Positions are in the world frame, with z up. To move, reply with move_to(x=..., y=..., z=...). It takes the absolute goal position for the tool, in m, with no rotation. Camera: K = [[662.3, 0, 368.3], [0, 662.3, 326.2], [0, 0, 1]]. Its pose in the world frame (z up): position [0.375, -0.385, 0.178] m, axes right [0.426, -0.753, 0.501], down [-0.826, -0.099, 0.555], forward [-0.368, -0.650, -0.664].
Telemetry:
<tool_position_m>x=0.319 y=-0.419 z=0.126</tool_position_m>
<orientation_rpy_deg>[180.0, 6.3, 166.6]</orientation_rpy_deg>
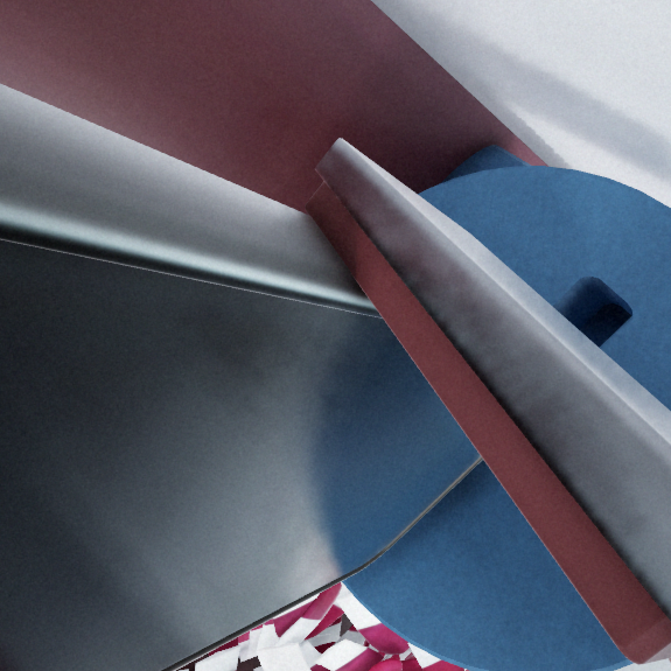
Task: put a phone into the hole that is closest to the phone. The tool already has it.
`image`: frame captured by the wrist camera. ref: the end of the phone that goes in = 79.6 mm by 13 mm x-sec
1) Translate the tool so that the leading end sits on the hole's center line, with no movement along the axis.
move_to(x=0.331, y=-0.422, z=0.125)
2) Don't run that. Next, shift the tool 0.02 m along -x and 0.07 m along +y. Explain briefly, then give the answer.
Now at x=0.319 y=-0.419 z=0.126
Move by x=-0.020 y=0.070 z=0.000
x: 0.319 - 0.020 = 0.299
y: -0.419 + 0.070 = -0.349
z: 0.126 + 0.000 = 0.126
Answer: move_to(x=0.299, y=-0.349, z=0.126)
